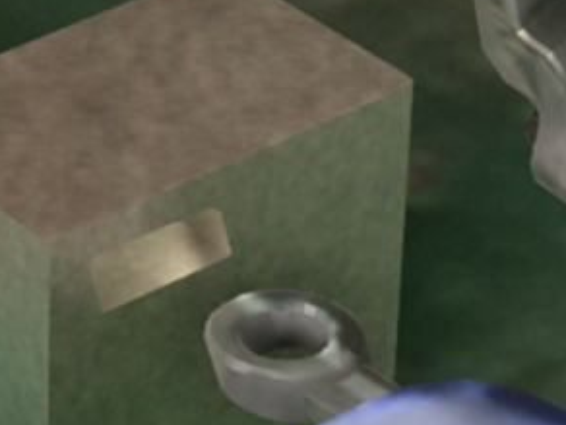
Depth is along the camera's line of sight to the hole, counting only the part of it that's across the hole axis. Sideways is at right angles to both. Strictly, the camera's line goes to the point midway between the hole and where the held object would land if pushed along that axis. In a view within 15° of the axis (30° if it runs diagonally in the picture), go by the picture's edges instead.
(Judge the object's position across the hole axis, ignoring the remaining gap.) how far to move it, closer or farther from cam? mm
closer, 5.6 mm

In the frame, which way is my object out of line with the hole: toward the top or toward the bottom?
bottom

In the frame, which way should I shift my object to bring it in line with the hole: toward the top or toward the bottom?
top
